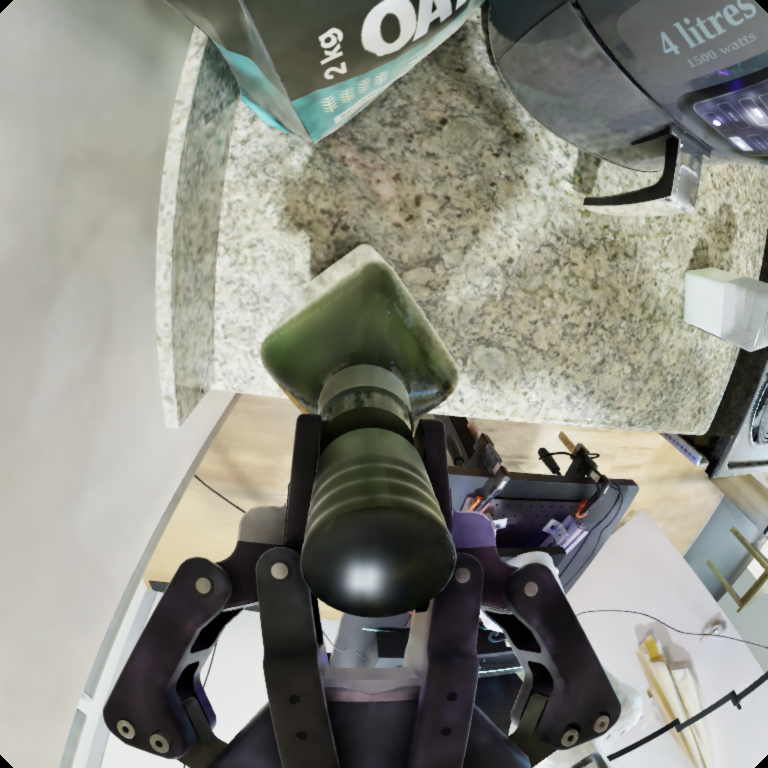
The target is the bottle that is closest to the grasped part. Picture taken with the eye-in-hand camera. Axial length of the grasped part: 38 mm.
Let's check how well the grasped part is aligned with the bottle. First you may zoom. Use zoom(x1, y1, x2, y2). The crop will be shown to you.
zoom(210, 330, 520, 640)
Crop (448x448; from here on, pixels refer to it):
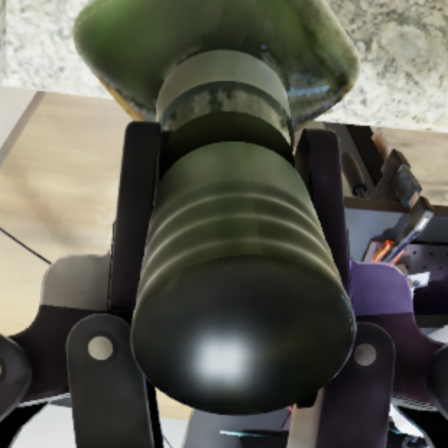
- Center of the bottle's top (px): (226, 172)
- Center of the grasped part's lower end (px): (231, 214)
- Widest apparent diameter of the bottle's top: 138 px
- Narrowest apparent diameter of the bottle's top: 114 px
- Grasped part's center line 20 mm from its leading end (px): (237, 274)
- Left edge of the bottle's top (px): (157, 176)
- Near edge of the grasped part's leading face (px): (226, 141)
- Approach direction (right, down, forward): [-0.08, -0.40, 0.91]
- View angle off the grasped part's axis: 30°
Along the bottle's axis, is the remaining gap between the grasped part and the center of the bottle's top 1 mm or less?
No
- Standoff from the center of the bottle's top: 6 mm
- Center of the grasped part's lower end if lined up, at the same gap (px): (227, 189)
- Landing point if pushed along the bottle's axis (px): (230, 196)
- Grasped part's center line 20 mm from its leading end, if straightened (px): (237, 288)
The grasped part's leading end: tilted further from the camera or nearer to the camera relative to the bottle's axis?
Further
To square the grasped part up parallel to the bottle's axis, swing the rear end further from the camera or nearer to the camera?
Further
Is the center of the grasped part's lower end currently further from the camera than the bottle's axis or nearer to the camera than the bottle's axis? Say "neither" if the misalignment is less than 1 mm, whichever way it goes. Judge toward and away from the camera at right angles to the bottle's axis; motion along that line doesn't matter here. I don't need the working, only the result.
Further
